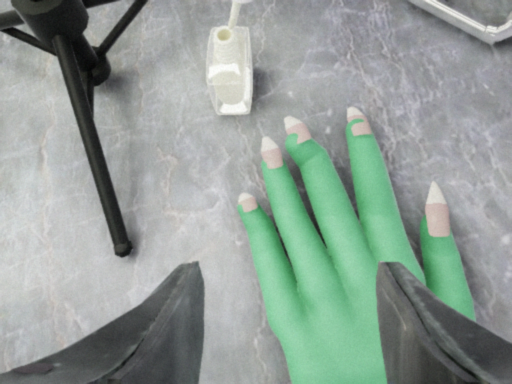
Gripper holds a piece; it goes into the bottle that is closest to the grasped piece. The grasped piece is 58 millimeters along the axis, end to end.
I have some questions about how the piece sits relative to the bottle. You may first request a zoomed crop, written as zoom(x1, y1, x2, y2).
zoom(190, 0, 290, 100)
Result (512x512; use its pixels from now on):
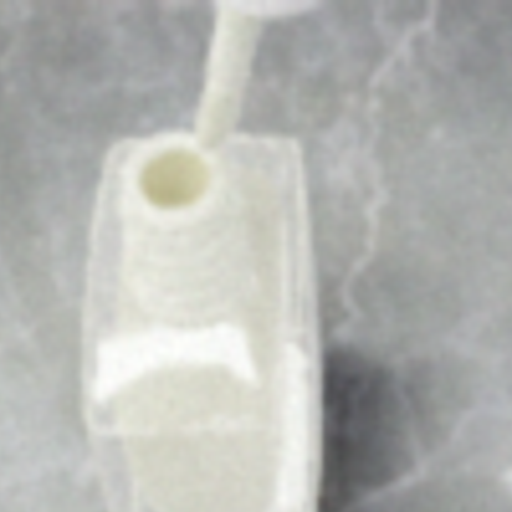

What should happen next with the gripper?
Tilt the piece's top 16° to the left and 5° away from the viewer, pivoting on its bottom. Shift the piece 3.9 mm to the left and 1.4 mm toward the viewer. Then guide it straight in.

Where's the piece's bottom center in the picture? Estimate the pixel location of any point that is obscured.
(210,144)

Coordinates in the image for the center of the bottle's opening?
(175,177)

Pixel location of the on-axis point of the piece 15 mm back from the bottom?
(235,36)

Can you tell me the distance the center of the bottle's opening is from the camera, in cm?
26.3 cm

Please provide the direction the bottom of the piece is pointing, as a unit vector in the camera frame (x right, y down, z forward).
[-0.19, 0.34, 0.92]

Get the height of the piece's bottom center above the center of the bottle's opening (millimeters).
1.7 mm

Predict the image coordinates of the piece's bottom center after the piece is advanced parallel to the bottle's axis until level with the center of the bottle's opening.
(213,156)
